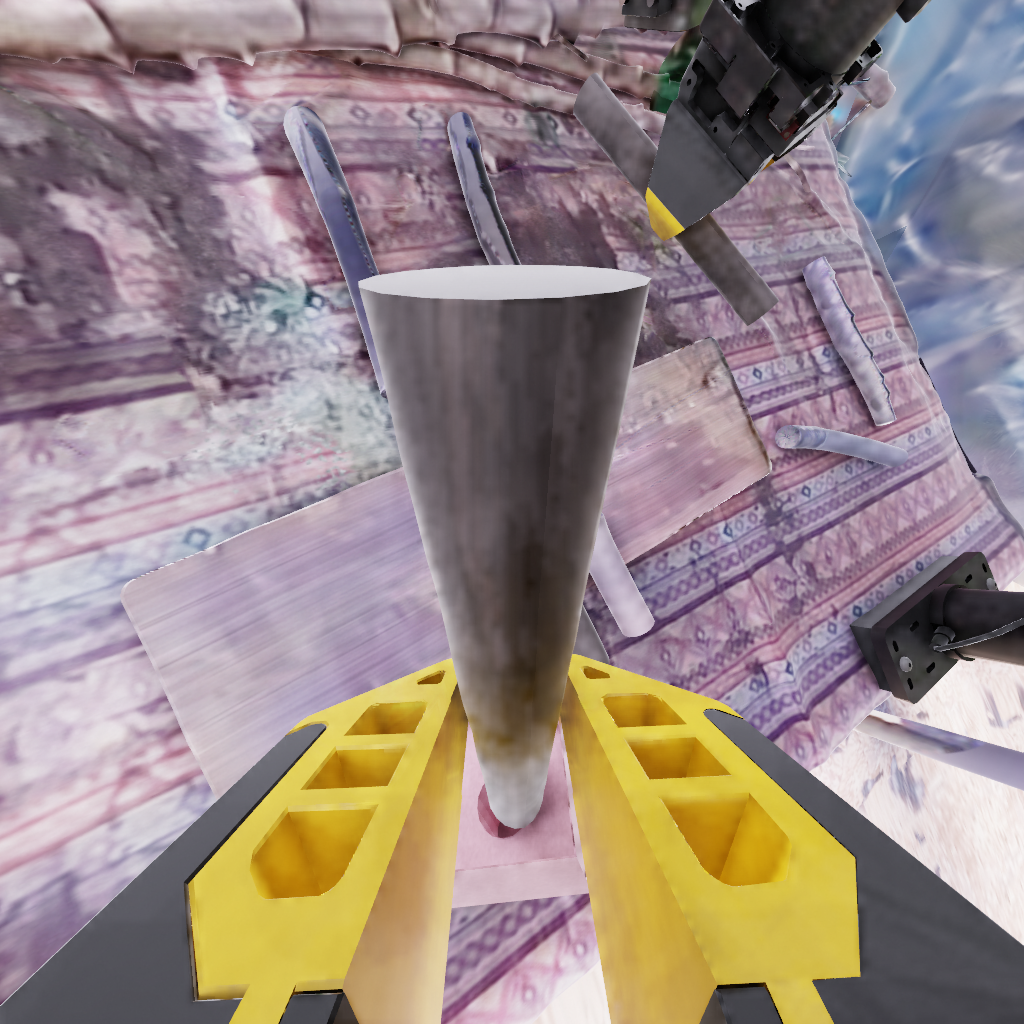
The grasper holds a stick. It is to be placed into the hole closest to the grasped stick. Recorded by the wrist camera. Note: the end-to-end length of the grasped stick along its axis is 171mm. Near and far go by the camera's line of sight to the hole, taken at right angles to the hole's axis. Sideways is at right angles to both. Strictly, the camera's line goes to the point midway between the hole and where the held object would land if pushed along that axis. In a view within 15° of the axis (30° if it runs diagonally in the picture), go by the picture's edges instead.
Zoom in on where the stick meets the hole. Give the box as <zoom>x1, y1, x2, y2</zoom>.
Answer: <zoom>390, 590, 700, 900</zoom>
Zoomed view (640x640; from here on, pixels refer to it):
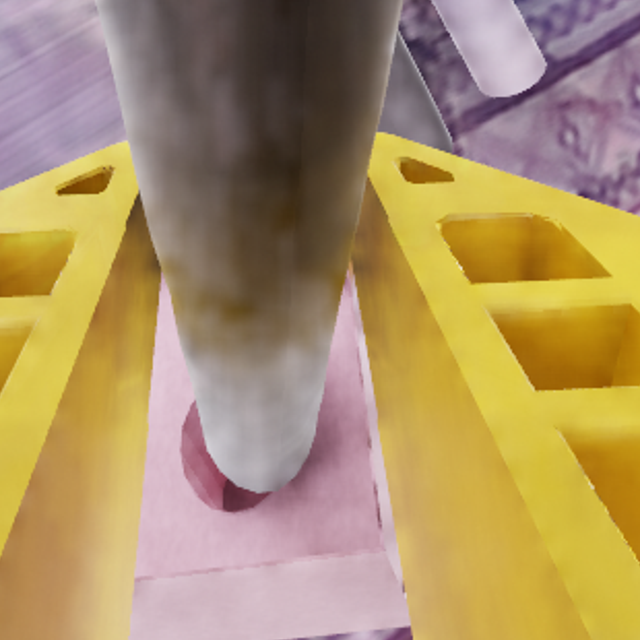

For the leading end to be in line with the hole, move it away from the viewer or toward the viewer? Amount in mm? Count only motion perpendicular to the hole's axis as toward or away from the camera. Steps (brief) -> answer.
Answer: Leading end at [259, 416], hole at [236, 434]
Gap along the axis ≈ 5.8 mm
Pushed straight in, it lands at [266, 431]
Its miss has a component of 18.4 px toward the viewer
Scale that way ≈ 5.44 px/mm
Offset = 18.4 / 5.44 = 3.4 mm
Answer: 3.4 mm away

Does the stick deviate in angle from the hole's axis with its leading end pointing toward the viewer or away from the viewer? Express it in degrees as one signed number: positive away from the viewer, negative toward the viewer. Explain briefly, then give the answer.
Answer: Leading end at [259, 416]
50 mm back along its center line: [257, 337]
If it were straight, that would be at [180, 265]
The difference has a component of 94.4 px toward the viewer
At about 5.94 px/mm, that's 94.4 / 5.94 = 15.9 mm
Its tail end leans asin(15.9 / 50) = 19° that way, so its leading end points away from the viewer
Answer: +19

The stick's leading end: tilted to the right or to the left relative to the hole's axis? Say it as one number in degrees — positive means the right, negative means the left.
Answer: -5

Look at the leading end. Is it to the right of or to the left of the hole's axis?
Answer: right

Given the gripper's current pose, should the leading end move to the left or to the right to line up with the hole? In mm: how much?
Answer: 5.2 mm left
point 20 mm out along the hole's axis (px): [207, 383]
